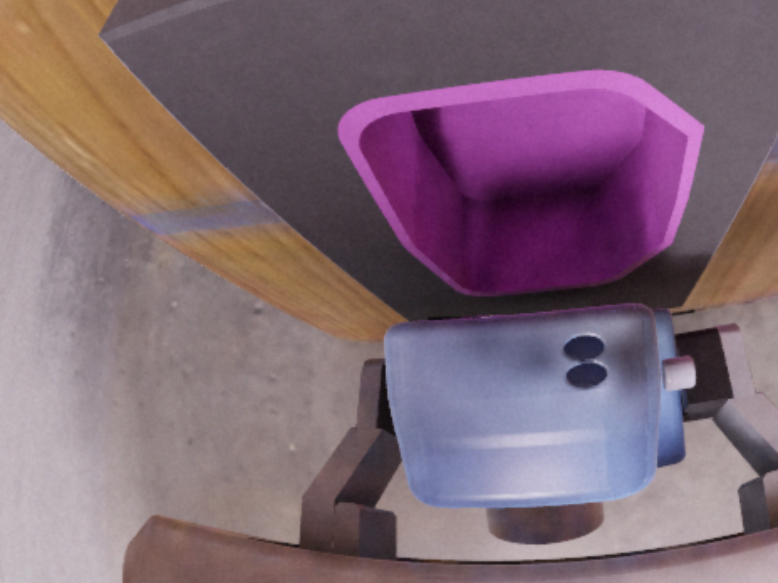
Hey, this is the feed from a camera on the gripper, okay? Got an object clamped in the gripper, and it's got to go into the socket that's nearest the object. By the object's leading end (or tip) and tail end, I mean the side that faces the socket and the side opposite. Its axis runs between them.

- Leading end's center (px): x=546, y=315
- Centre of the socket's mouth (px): x=539, y=225
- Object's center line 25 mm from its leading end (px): x=556, y=424
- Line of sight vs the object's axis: 88.2 deg
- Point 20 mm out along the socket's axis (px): x=547, y=319
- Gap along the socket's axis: 15.1 mm
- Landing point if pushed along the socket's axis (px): x=540, y=253
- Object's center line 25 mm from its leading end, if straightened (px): x=555, y=426
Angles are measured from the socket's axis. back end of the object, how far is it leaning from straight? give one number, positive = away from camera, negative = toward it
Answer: +12.5°
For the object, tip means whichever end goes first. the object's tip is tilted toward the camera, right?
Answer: yes
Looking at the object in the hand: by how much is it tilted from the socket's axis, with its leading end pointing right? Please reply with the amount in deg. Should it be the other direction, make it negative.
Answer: -0.5
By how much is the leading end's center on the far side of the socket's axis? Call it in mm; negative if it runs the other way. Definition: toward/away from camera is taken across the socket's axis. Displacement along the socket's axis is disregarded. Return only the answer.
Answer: 16.0
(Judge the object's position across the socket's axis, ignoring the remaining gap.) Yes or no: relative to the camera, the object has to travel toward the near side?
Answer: Yes
